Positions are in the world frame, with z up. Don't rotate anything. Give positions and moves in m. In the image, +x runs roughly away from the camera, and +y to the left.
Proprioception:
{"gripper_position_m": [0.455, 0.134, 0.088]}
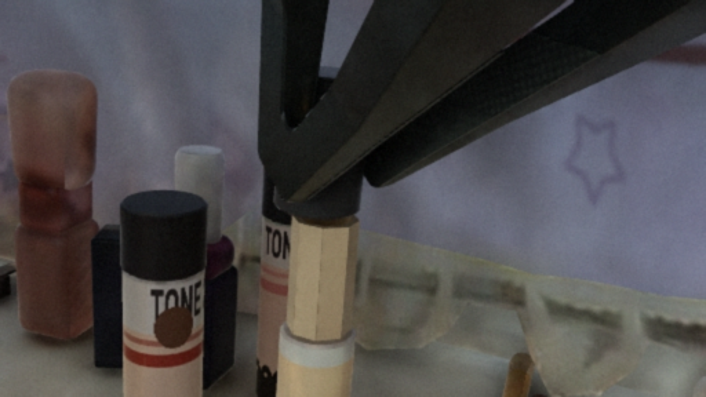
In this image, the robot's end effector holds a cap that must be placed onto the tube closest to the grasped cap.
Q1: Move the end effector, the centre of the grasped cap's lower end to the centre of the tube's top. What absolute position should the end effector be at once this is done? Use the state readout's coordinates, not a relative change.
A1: [0.452, 0.132, 0.087]
